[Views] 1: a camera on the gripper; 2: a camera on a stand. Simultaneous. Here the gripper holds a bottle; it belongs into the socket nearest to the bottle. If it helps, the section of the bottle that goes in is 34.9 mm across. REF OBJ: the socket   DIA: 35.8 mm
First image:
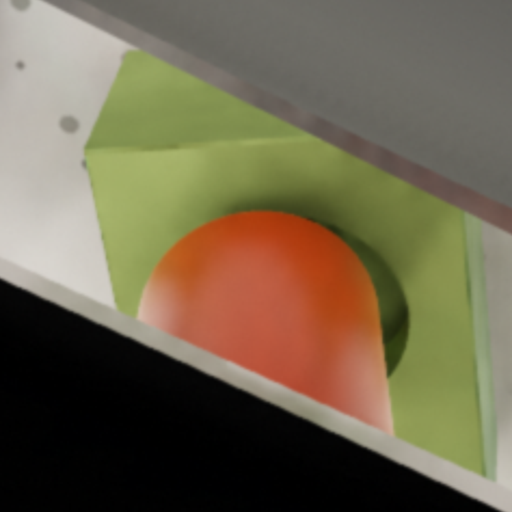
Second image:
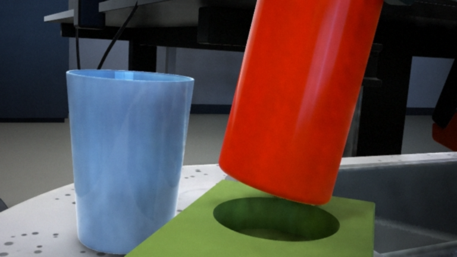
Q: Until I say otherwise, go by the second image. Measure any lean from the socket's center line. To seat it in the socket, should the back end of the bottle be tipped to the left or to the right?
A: left

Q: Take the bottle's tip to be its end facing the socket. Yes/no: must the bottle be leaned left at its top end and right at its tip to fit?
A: yes

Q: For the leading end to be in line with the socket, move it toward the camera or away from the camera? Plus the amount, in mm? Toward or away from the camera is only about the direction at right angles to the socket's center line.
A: toward, 5.5 mm

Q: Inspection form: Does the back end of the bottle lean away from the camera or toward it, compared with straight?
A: The back end leans 6° away from the camera.

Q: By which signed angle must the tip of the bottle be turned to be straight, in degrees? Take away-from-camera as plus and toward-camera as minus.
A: +6°

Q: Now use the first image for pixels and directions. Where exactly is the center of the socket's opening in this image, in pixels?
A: (287, 319)

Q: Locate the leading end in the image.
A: (258, 318)

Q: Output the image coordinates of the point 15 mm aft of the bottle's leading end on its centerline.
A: (264, 363)

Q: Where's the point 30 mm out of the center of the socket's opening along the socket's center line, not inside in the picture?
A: (261, 441)

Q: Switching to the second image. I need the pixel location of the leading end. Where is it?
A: (272, 184)

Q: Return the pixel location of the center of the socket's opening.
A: (275, 216)

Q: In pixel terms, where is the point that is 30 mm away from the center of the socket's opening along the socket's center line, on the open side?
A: (285, 112)

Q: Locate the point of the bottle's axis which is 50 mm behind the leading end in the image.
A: (327, 19)

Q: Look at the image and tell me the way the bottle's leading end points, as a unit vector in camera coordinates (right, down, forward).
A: [-0.30, 0.95, 0.08]

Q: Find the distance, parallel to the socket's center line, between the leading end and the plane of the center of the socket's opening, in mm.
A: 7.6 mm

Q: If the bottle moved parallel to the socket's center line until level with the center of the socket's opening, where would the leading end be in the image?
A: (270, 209)

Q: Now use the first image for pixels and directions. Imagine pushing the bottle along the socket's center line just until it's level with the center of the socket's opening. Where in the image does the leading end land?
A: (264, 290)

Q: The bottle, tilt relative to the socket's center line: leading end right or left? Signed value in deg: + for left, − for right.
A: 9

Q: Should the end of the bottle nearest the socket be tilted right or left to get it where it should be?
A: right

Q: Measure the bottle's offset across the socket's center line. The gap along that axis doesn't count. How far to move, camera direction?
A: 4.0 mm away from the camera.
